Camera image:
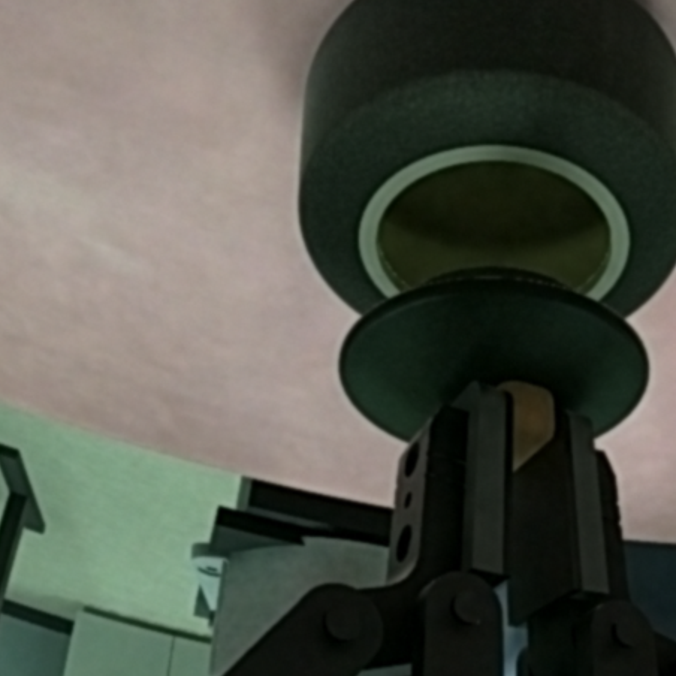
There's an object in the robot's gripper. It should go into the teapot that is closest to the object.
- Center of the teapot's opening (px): (494, 252)
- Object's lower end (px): (494, 333)
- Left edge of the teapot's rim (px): (375, 250)
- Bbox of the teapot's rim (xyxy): [375, 160, 611, 325]
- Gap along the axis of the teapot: 18 mm
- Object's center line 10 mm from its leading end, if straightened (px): (494, 374)
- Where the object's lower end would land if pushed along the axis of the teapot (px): (494, 268)

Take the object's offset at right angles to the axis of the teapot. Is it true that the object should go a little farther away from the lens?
No

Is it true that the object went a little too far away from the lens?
Yes

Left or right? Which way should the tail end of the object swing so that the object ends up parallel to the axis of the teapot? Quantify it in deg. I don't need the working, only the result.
Right, 1°

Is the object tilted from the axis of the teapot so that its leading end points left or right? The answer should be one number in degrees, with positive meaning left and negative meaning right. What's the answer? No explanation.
-1
